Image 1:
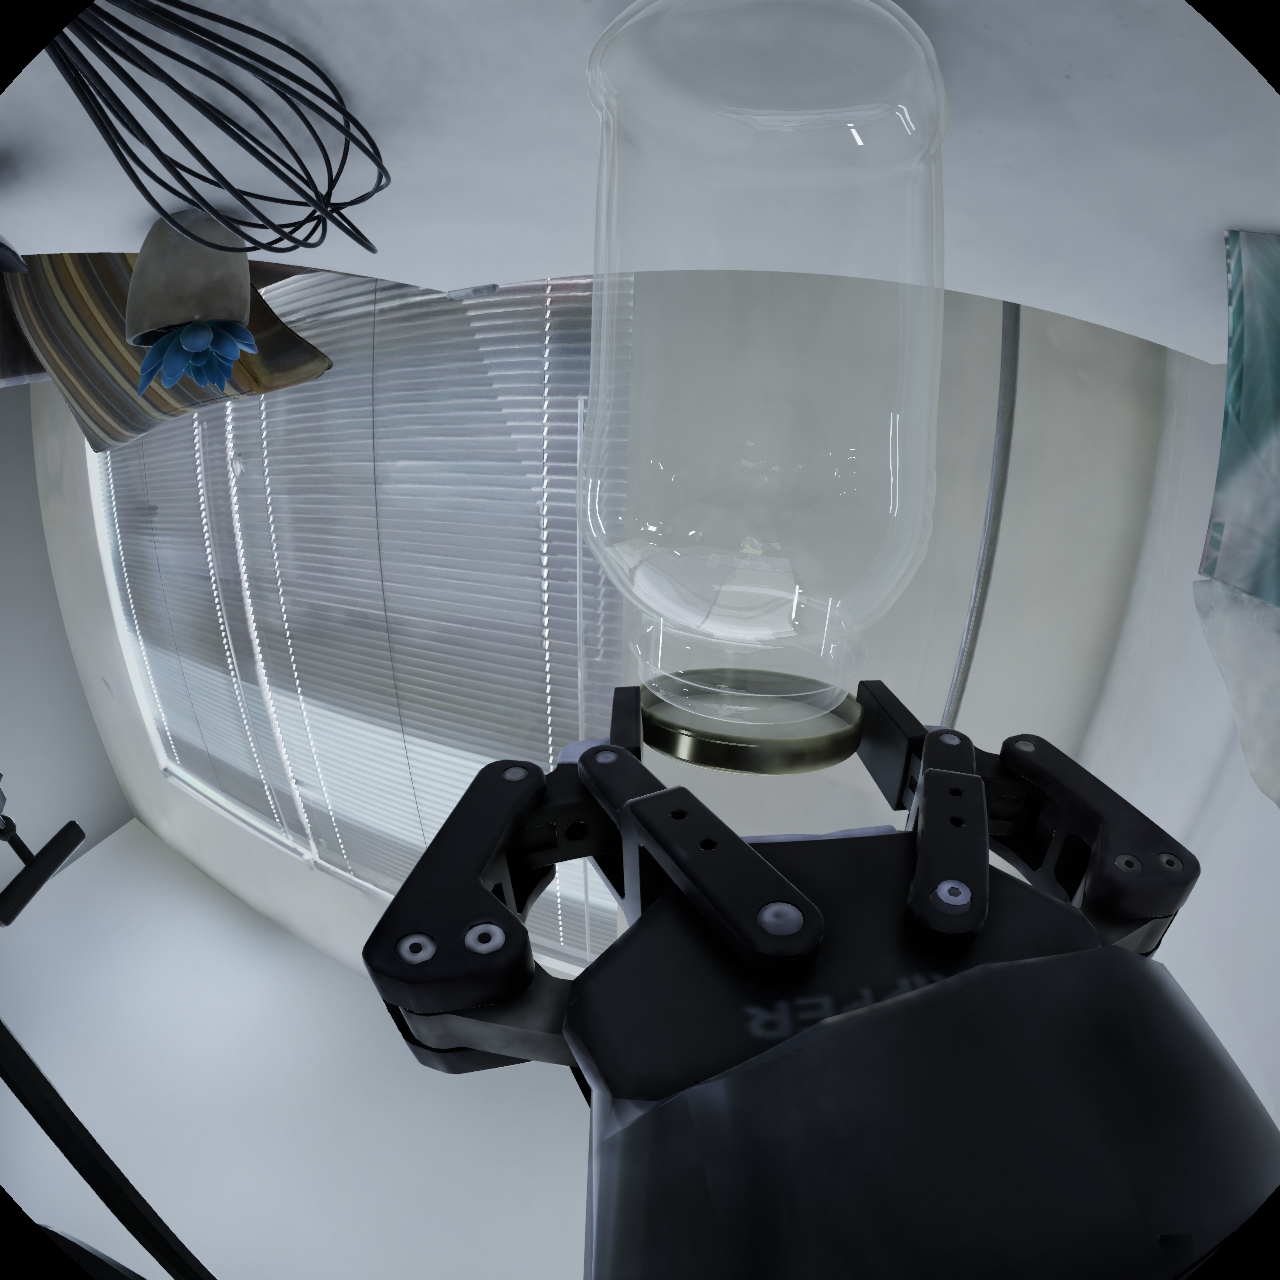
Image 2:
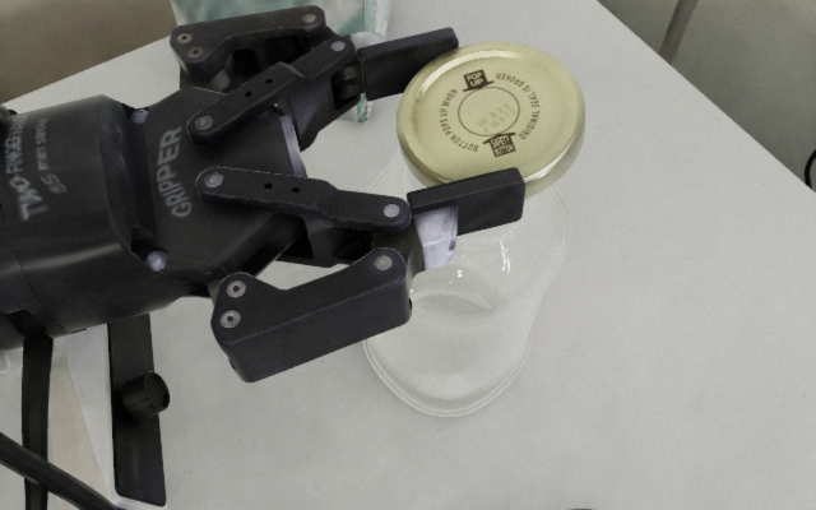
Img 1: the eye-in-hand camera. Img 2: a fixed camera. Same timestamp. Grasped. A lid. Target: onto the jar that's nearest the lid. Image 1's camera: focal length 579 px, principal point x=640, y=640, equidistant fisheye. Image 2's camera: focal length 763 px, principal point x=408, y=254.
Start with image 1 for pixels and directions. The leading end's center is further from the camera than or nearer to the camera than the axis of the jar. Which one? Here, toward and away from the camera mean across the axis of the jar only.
further
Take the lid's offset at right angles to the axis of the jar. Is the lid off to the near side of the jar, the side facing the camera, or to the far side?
far
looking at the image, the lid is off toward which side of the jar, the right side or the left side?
the right side
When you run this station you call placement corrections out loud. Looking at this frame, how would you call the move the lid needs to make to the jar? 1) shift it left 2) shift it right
1
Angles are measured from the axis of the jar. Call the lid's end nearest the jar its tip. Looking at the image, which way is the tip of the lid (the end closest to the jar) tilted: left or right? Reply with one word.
left
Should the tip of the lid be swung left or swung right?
It should be swung right.
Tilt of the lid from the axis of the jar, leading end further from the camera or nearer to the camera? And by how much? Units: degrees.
11° further
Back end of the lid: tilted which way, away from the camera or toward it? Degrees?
Toward the camera, 11°
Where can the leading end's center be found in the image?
x=750, y=696
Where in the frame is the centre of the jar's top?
x=743, y=670
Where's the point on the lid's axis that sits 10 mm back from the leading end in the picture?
x=747, y=729
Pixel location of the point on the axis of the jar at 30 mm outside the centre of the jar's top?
x=731, y=763
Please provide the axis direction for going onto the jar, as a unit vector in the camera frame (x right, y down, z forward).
[0.03, -0.92, -0.39]
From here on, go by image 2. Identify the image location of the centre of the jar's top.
x=474, y=159
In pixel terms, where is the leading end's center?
x=490, y=127
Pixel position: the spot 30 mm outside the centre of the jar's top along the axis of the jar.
x=483, y=104
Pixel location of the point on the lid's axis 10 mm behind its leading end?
x=488, y=110
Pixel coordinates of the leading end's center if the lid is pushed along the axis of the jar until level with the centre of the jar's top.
x=486, y=147
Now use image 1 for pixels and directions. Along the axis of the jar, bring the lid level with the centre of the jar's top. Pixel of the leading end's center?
x=754, y=661
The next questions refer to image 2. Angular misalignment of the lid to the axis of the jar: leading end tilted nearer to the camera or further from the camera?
further
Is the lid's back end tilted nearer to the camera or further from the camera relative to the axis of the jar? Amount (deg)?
5° nearer
